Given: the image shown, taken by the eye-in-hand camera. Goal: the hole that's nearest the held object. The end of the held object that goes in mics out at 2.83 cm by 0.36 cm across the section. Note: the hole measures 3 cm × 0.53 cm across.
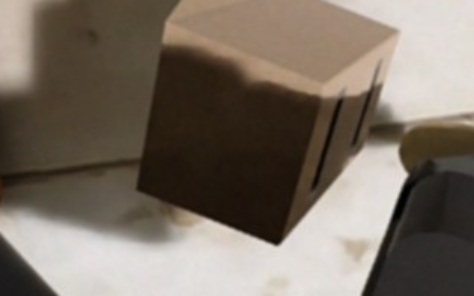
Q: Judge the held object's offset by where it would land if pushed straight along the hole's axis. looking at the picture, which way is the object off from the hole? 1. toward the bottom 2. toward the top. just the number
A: 2
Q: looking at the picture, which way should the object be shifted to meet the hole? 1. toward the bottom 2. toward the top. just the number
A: 1
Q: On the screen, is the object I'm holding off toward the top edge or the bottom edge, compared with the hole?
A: top
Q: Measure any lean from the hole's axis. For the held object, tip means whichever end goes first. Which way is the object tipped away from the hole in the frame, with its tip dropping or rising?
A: rising
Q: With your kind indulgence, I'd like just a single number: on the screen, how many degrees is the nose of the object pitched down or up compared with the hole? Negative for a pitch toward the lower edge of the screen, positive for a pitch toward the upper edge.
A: +3°
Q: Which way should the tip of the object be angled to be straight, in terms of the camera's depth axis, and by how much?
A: Toward the camera, 3°
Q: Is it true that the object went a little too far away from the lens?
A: Yes
